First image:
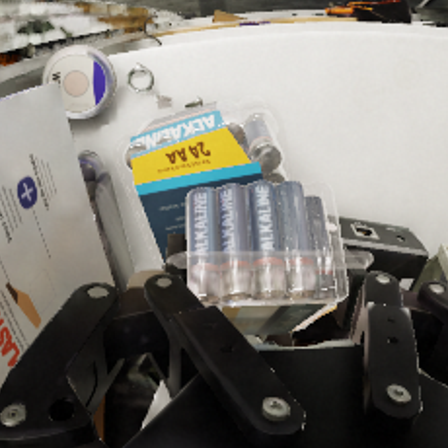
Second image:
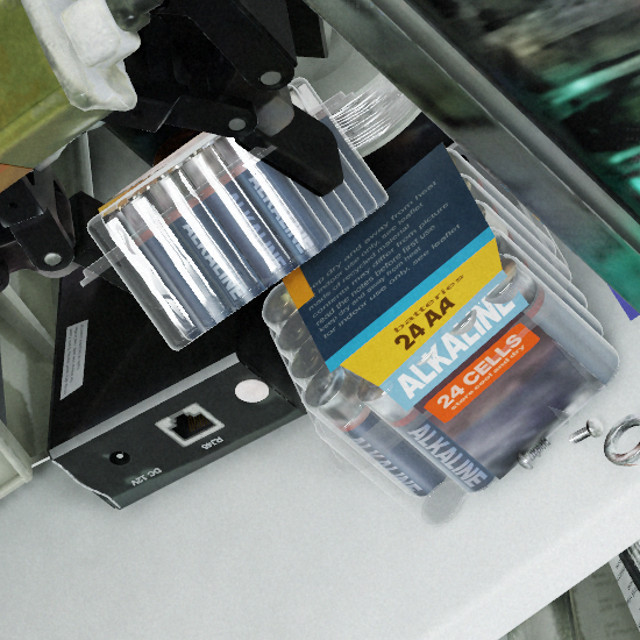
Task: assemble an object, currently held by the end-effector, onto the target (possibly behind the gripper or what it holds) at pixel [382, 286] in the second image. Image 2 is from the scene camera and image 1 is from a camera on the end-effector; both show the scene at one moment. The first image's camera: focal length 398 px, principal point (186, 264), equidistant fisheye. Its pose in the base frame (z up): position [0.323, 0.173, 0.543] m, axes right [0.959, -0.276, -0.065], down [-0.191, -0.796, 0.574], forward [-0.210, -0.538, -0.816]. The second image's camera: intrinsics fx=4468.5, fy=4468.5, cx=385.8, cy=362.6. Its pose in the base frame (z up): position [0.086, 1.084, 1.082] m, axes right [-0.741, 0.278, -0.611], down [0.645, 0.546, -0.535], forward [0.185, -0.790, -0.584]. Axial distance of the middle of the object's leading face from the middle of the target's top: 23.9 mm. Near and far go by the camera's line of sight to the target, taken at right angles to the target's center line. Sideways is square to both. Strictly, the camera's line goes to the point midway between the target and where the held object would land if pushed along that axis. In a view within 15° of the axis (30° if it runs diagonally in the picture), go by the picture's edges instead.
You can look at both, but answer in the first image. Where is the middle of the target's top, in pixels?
(214, 199)

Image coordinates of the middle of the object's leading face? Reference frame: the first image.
(252, 218)

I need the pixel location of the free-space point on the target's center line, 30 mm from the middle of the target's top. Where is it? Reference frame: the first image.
(213, 231)

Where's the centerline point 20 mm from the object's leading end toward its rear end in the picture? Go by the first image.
(255, 263)

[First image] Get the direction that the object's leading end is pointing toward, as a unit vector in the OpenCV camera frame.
[-0.01, -0.94, 0.33]

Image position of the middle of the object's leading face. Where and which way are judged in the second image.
(284, 275)

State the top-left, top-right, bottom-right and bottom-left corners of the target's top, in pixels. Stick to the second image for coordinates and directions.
(254, 301), (441, 136), (517, 271), (321, 442)

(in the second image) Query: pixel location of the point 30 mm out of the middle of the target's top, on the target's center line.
(315, 227)

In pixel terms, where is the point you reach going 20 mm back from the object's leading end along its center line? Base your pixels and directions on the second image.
(242, 216)

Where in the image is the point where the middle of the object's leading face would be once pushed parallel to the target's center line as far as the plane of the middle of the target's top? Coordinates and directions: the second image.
(337, 322)

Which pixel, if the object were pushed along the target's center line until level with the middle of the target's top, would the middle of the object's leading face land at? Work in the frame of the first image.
(248, 195)

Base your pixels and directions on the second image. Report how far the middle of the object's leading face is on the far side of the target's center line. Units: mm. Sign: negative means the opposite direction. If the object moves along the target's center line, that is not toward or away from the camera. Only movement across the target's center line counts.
4.9

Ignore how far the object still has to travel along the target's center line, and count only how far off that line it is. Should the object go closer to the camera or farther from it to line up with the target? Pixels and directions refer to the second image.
Closer

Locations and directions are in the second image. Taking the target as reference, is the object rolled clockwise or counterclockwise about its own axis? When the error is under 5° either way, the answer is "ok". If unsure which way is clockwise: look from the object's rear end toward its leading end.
clockwise

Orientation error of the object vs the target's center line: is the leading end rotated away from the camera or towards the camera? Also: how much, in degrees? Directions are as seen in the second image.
34° towards

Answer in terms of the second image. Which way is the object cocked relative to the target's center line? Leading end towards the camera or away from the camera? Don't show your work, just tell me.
towards

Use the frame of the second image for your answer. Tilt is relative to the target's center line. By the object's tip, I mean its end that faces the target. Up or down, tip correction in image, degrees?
Up 13°

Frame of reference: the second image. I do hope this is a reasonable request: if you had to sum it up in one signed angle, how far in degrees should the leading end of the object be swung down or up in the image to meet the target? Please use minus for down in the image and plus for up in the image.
+13°

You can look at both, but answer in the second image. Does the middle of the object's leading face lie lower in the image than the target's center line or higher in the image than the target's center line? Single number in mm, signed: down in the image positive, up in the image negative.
15.7

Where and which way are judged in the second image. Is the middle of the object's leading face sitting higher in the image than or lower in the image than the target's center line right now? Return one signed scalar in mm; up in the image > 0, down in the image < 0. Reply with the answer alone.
-15.7

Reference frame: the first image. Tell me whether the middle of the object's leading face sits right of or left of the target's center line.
right
